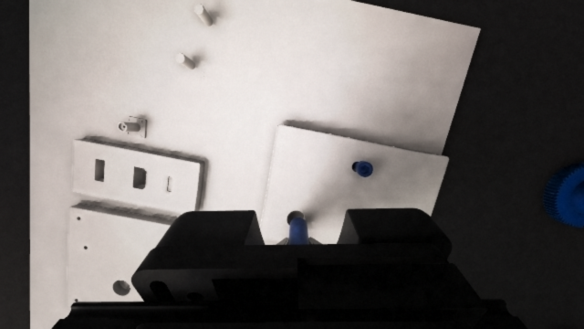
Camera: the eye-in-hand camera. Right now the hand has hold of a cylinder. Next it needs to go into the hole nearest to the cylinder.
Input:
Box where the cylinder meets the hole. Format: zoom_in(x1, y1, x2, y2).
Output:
zoom_in(260, 170, 360, 270)
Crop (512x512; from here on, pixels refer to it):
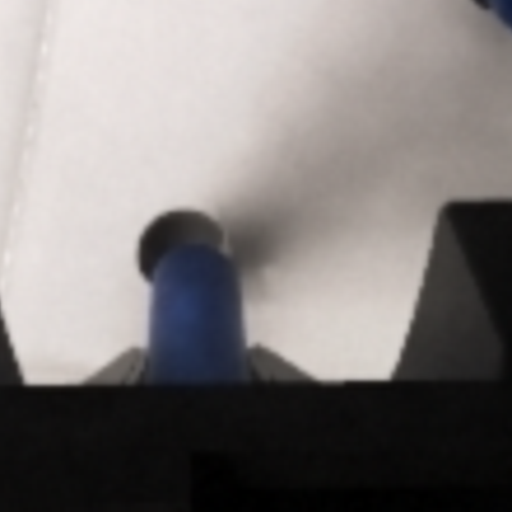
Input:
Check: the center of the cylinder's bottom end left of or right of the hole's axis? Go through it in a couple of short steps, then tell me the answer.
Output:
Leading end at [196, 284], hole at [183, 254]
Gap along the axis ≈ 3.4 mm
Pushed straight in, it lands at [195, 276]
Its miss has a component of 11.5 px right
Scale that way ≈ 5.55 px/mm
Offset = 11.5 / 5.55 = 2.1 mm
=> right
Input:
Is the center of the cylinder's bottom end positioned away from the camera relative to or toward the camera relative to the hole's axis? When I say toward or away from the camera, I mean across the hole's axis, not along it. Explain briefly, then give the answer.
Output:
Leading end at [196, 284], hole at [183, 254]
Gap along the axis ≈ 3.4 mm
Pushed straight in, it lands at [195, 276]
Its miss has a component of 21.6 px away from the camera
Scale that way ≈ 5.3 px/mm
Offset = 21.6 / 5.3 = 4.1 mm
=> away
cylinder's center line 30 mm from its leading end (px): [197, 378]
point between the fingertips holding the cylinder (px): [192, 370]
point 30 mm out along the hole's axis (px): [184, 338]
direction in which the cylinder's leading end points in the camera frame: [0.02, -0.17, 0.99]
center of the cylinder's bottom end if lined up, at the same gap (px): [183, 262]
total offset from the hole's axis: 4.6 mm
